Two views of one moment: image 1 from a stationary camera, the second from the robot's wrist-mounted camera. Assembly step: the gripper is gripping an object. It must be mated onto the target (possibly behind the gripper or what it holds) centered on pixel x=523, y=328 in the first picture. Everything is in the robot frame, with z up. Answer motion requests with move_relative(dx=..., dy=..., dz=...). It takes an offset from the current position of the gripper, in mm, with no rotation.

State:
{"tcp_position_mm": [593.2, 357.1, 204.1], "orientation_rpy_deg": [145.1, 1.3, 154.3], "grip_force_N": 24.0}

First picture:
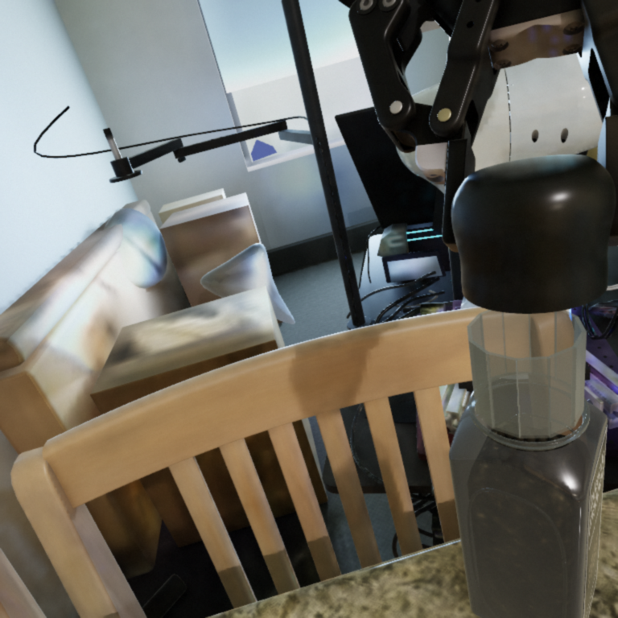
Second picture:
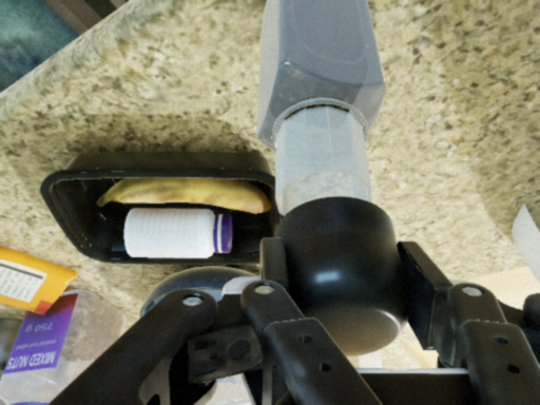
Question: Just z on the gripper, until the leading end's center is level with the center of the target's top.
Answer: move_relative(dx=0.0, dy=0.0, dz=-18.2)
